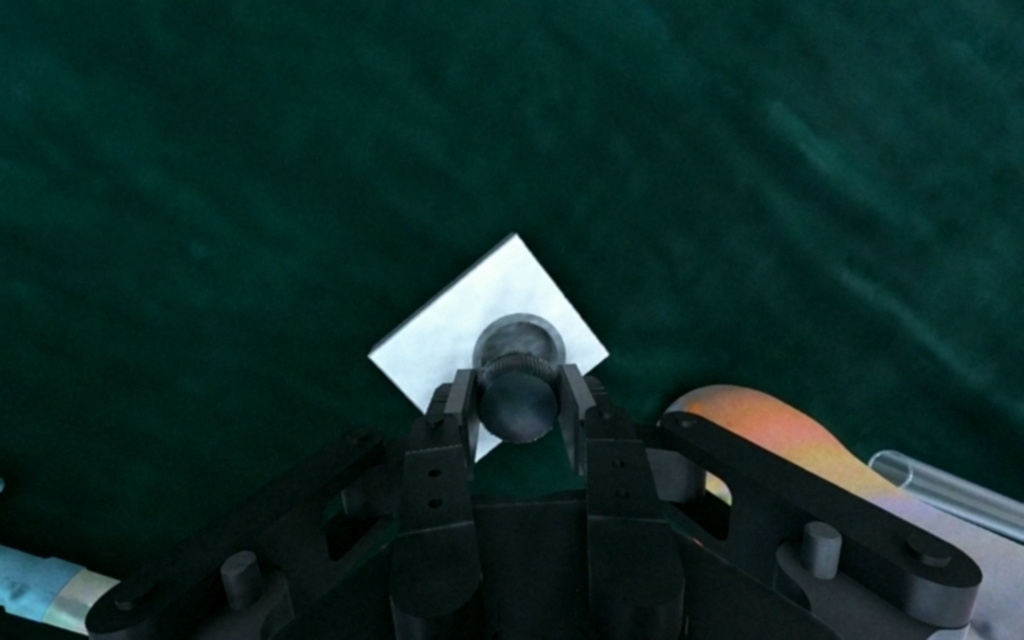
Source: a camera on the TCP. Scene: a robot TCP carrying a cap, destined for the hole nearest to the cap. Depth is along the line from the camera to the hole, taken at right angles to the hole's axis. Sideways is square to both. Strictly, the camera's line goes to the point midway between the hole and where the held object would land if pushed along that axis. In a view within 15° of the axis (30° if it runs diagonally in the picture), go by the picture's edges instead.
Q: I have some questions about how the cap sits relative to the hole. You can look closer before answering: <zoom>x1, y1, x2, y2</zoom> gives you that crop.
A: <zoom>440, 280, 620, 460</zoom>
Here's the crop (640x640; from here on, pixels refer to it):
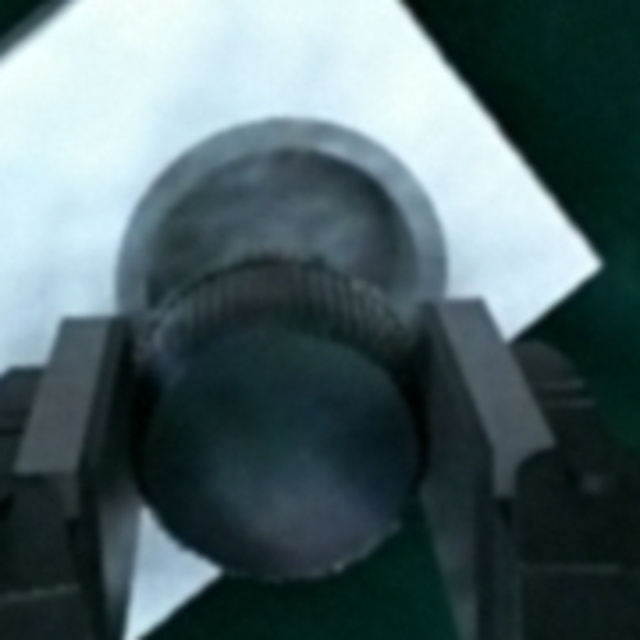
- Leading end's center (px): (274, 377)
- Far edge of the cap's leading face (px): (328, 491)
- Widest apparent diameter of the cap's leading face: 282 px
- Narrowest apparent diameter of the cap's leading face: 253 px
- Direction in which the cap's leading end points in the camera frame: [-0.02, -0.32, 0.95]
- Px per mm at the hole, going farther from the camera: 8.5
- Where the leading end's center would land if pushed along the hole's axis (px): (261, 345)
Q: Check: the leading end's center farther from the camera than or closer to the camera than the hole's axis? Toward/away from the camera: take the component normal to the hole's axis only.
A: Farther
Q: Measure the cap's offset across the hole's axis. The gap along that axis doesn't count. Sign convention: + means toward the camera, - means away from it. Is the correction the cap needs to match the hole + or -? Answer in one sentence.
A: The correction is +.
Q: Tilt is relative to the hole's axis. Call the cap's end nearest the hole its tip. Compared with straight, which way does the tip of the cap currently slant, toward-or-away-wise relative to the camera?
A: Toward the camera
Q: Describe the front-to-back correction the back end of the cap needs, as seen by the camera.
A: Leaning toward the camera
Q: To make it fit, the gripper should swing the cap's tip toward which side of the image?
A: Left
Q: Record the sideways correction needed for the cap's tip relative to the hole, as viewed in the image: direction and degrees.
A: Left, 8°
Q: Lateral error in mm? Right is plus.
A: -5 mm
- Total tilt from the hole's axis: 9°
